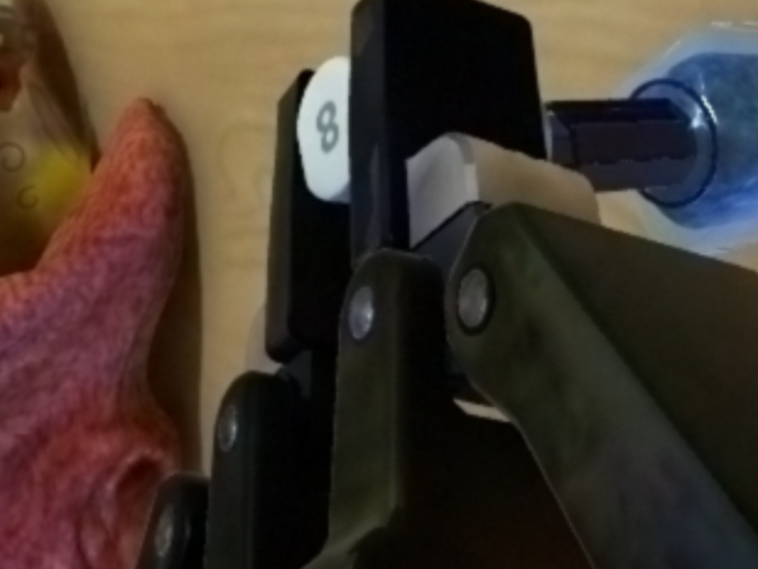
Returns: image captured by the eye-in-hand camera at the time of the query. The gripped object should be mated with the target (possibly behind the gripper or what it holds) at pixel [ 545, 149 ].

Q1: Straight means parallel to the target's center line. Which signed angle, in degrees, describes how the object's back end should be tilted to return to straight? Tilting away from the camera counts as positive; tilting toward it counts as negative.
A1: -3°

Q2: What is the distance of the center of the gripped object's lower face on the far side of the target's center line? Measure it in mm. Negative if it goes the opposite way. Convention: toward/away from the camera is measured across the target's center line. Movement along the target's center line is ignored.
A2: -1.6

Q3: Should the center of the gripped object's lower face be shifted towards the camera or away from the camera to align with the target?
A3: away
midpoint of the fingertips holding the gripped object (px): [392, 58]
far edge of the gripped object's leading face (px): [469, 148]
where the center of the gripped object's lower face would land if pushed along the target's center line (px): [552, 143]
